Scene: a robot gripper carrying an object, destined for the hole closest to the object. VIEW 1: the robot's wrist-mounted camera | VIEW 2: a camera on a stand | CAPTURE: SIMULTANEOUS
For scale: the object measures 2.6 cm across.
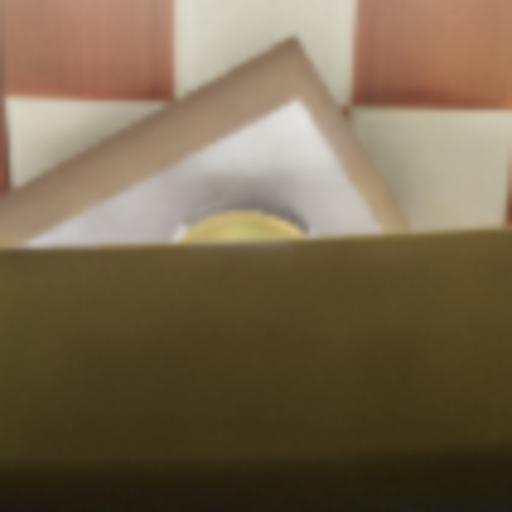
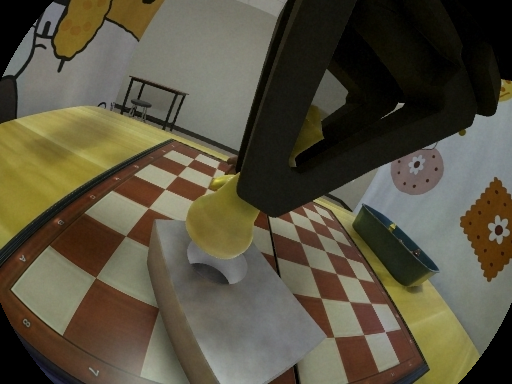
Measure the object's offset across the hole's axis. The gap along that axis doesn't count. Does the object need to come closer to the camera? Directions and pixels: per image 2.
No.
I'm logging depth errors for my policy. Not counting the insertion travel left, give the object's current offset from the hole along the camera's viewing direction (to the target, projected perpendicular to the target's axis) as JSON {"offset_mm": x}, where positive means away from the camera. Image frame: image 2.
{"offset_mm": -1.1}
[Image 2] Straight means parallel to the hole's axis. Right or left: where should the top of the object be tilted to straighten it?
left
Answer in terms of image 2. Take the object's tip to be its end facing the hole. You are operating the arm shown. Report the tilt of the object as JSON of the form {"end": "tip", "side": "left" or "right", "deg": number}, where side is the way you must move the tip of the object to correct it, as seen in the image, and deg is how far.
{"end": "tip", "side": "right", "deg": 11}
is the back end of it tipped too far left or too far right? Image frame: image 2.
right
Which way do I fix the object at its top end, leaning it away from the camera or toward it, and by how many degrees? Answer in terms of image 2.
Toward the camera, 3°
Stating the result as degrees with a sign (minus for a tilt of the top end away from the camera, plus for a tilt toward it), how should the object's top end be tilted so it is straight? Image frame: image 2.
+3°
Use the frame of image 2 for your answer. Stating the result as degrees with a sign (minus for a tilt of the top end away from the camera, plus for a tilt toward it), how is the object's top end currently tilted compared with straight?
-3°
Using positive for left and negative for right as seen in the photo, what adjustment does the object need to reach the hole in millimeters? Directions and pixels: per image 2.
-5.9 mm
